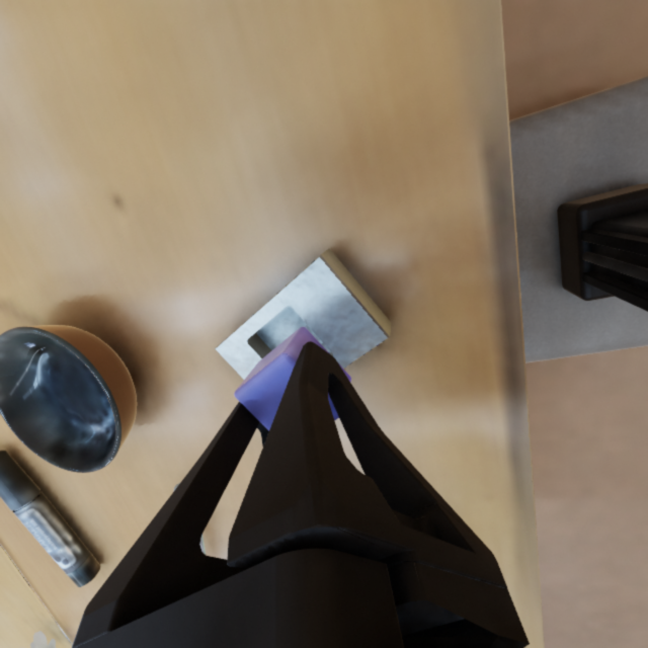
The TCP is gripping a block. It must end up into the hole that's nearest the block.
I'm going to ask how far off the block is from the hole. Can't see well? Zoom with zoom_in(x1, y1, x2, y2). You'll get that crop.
zoom_in(190, 260, 400, 470)
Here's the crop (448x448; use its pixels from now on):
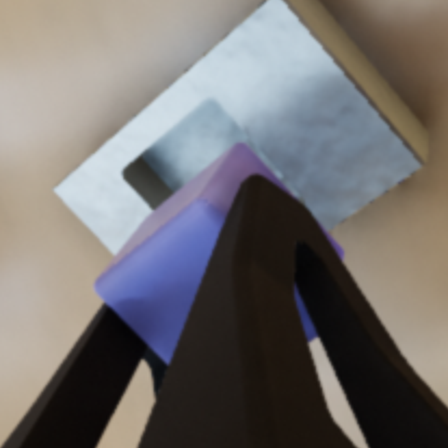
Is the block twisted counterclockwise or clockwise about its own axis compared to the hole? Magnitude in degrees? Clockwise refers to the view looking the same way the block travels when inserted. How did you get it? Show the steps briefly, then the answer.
Across its leading end, its midline runs from (191, 178) to (294, 287)
Matched to the hole, that would run from (192, 177) to (293, 288)
So it's rolled about 1° counterclockwise
So: counterclockwise, 1 degree
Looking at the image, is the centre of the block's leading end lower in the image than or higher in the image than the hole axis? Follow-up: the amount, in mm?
lower, 1.4 mm
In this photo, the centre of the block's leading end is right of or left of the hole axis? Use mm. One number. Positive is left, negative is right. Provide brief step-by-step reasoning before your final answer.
Leading end at (244, 234), hole at (211, 189)
Gap along the axis ≈ 15.8 mm
Pushed straight in, it lands at (262, 199)
Its miss has a component of 51.1 px right
Scale that way ≈ 4.46 px/mm
Offset = 51.1 / 4.46 = 11.5 mm
So: -11.5
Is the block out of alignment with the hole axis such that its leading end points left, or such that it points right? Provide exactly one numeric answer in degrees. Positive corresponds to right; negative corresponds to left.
-1
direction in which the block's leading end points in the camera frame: [0.19, -0.35, 0.92]
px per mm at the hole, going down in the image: 4.2
